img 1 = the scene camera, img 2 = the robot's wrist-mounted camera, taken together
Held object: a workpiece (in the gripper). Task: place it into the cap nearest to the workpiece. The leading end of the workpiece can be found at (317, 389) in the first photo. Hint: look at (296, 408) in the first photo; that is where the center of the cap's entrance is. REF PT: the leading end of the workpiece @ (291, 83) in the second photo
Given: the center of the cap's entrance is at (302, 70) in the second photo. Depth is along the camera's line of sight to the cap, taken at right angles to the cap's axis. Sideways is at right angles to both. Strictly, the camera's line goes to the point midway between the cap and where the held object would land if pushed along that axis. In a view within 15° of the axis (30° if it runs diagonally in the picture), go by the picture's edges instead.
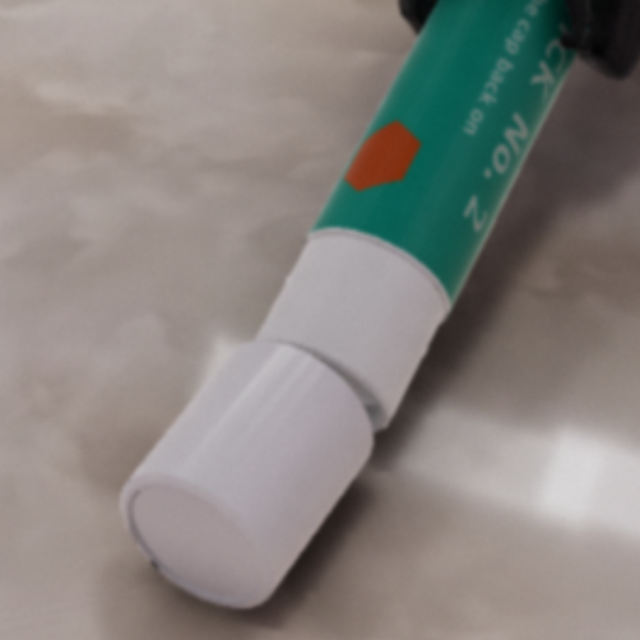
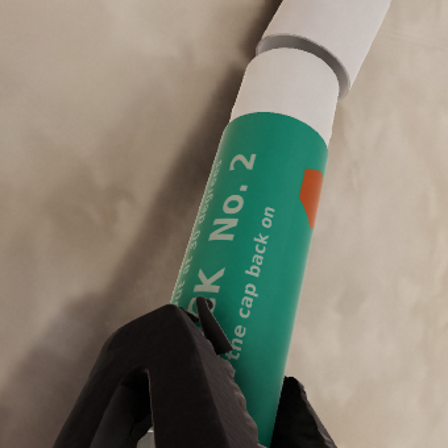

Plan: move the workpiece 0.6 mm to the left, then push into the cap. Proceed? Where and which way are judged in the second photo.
Not yet. That move goes the wrong way. Tilt the workpiece's tail end 10° to the left and 12° further from the camera, pivoting on its leading end. Shift the workpiece 0.6 mm to the right. Then guide it straight in.
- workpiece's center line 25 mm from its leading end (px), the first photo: (406, 220)
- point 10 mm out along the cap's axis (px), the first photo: (338, 352)
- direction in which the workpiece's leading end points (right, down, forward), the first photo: [-0.45, 0.76, -0.47]
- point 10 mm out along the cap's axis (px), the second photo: (280, 112)
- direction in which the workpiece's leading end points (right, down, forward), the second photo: [0.24, -0.84, 0.49]
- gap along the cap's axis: 3.7 mm
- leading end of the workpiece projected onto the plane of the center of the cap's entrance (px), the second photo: (299, 68)
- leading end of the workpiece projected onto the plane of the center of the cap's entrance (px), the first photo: (301, 410)
